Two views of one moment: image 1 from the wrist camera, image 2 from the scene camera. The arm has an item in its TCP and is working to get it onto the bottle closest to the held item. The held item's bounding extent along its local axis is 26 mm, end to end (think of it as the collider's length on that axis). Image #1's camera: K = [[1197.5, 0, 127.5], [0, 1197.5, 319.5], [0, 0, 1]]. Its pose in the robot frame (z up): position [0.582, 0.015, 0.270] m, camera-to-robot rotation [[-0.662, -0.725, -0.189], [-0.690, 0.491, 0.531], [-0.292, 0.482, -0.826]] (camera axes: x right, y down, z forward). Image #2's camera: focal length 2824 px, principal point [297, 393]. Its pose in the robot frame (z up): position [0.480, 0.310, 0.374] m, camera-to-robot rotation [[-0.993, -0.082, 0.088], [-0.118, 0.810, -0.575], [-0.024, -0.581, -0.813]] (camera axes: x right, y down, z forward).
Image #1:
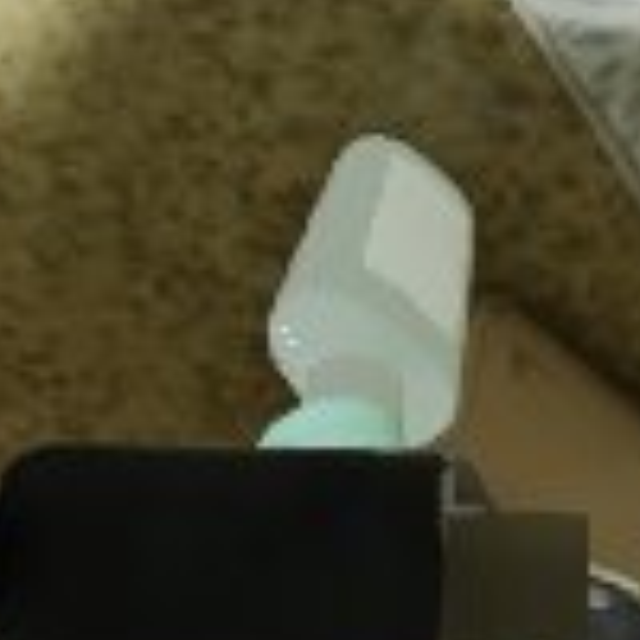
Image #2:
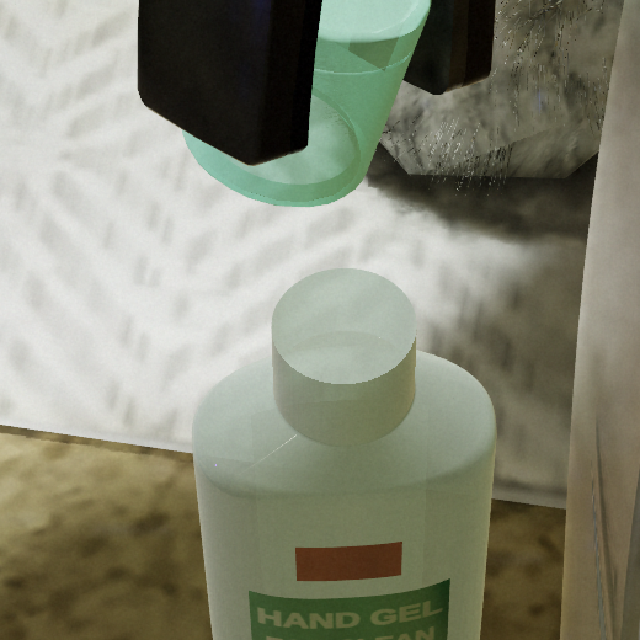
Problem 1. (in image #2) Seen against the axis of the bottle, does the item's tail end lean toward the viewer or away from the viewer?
away
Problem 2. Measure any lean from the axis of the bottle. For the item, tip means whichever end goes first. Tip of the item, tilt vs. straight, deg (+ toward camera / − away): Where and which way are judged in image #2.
7.0°
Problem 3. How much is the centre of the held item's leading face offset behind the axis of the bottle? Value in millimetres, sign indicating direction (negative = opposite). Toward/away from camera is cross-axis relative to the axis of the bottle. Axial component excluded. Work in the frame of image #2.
9
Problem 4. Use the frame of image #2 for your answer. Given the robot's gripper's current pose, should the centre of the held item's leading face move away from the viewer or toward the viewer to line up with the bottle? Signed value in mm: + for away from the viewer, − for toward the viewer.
-9
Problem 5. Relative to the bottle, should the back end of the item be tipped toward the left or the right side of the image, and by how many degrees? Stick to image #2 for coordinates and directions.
Toward the left side, 16.4 degrees
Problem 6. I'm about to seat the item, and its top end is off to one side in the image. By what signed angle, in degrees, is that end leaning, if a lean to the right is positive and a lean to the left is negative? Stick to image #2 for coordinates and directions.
16.4°
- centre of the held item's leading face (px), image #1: [329, 460]
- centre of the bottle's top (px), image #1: [344, 437]
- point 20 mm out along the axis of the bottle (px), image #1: [325, 510]
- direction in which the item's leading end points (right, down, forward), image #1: [0.00, -0.57, 0.82]
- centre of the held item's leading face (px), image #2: [275, 141]
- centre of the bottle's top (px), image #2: [343, 325]
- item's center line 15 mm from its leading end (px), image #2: [308, 44]
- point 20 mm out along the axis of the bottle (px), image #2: [341, 220]
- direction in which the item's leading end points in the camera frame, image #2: [-0.26, 0.66, 0.71]
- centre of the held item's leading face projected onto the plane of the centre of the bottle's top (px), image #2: [281, 265]
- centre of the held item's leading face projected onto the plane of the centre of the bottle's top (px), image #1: [351, 378]
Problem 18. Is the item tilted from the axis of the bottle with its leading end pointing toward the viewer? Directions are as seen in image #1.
yes
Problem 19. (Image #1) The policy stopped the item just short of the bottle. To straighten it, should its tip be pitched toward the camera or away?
Its tip should be pitched away from the camera.
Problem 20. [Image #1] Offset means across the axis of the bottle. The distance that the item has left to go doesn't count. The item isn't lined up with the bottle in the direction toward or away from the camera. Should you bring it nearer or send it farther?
Farther
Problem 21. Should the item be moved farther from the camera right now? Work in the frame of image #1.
Yes
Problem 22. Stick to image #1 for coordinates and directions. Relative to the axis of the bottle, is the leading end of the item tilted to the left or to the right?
left
